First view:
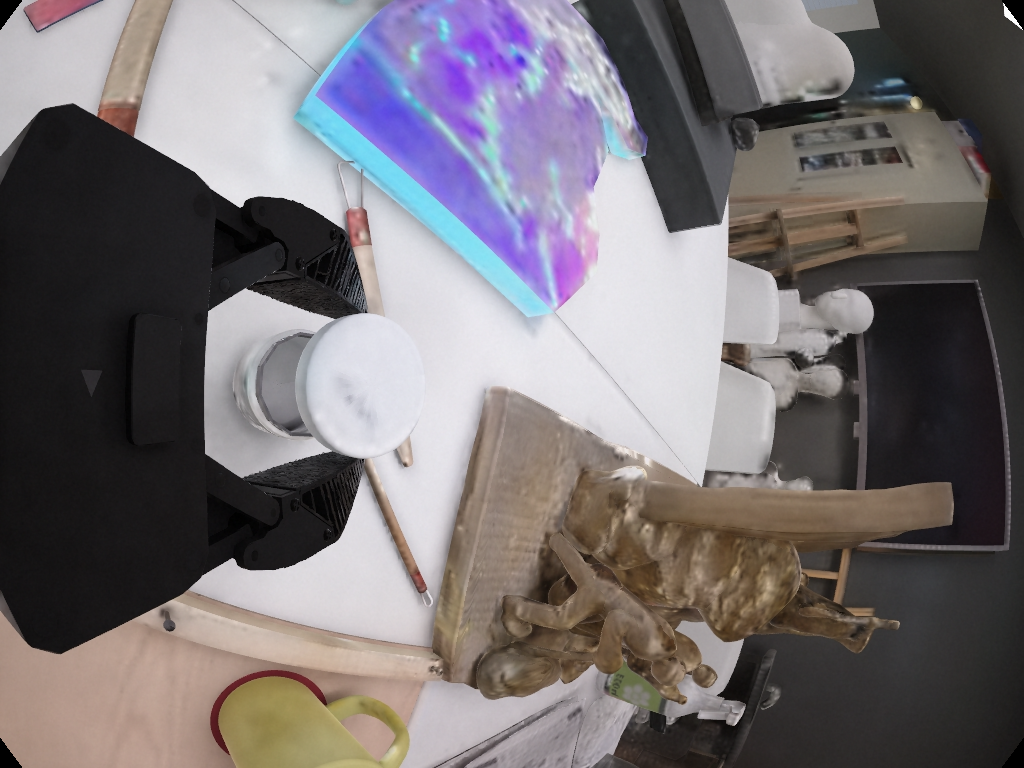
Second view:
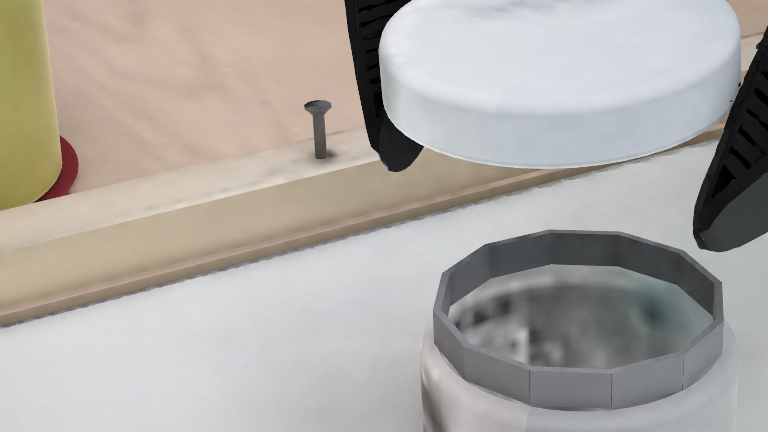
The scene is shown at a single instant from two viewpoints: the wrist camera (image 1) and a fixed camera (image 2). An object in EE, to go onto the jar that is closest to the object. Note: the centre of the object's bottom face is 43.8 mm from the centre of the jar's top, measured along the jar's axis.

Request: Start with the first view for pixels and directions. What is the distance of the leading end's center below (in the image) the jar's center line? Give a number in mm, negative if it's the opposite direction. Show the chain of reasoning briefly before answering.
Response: Leading end at (358, 385), jar at (307, 384)
Gap along the axis ≈ 43.8 mm
Pushed straight on, it lands at (319, 385)
Its miss has a component of 1.0 px toward the bottom of the picture
Scale that way ≈ 1.99 px/mm
Offset = 1.0 / 1.99 = 0.5 mm
Final answer: 0.5
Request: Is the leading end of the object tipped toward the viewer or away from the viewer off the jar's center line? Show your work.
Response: If it were straight, the object would be seen about 28° from end-on
It's seen about 32° from end-on
Its back end leans 32 - 28 = 4° away from the viewer, so its leading end points toward the viewer
Final answer: Toward
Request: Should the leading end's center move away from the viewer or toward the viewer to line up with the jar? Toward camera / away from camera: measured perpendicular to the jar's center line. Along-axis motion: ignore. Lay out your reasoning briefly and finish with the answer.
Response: The first view: leading end at (358, 385), jar at (307, 384)
The second view: leading end at (559, 84), jar at (578, 295)
Let g be the gap along the axis, d the offset away from the first view's camera, and s the offset downward in the first view
s ≈ 0.5 mm
In the first view it looks 21.8 mm out along the axis: 0.36 g + 0.93 d = 21.8
In the second view it looks 35.3 mm out along the axis: 0.87 g - 0.44 d + 0.23 s = 35.3
Solving: g = 43.7 mm, d = 6.5 mm
Final answer: Toward
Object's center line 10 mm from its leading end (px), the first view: (371, 386)
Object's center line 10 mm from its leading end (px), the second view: (557, 29)
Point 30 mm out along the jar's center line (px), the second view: (579, 145)
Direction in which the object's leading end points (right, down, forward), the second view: [0.09, 0.87, 0.49]
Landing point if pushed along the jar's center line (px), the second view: (558, 310)
